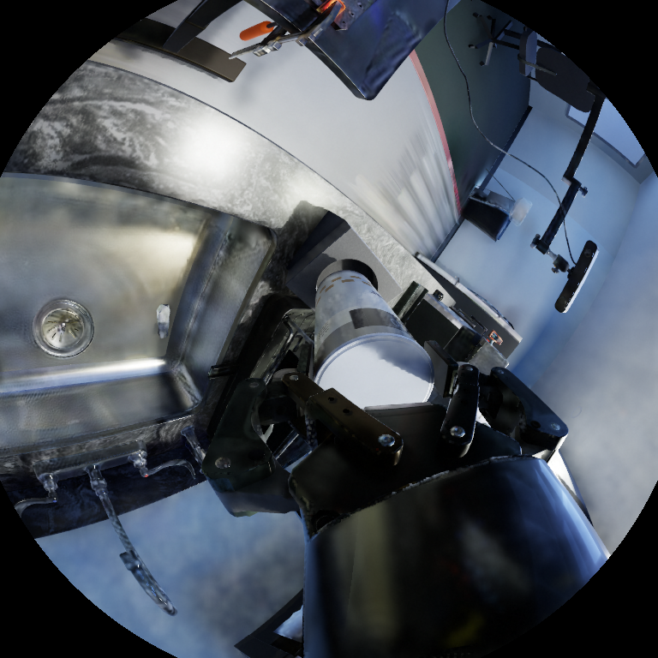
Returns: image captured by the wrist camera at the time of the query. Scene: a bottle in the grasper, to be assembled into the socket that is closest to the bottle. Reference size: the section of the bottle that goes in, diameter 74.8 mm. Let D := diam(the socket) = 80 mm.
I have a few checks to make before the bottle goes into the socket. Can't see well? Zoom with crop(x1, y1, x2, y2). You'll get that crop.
crop(180, 160, 490, 470)
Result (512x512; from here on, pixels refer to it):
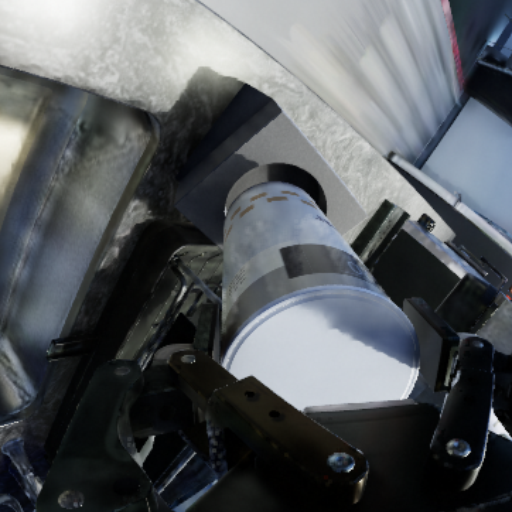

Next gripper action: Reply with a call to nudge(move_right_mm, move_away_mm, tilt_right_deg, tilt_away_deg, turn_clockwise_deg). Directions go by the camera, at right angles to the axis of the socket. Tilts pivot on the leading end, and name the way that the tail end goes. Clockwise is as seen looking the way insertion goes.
nudge(5.8, -5.9, -2, 9, 0)
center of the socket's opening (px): (276, 212)
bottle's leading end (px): (273, 230)
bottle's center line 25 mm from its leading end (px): (277, 241)
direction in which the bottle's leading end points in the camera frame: [-0.04, -0.41, 0.91]
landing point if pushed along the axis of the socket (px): (271, 220)
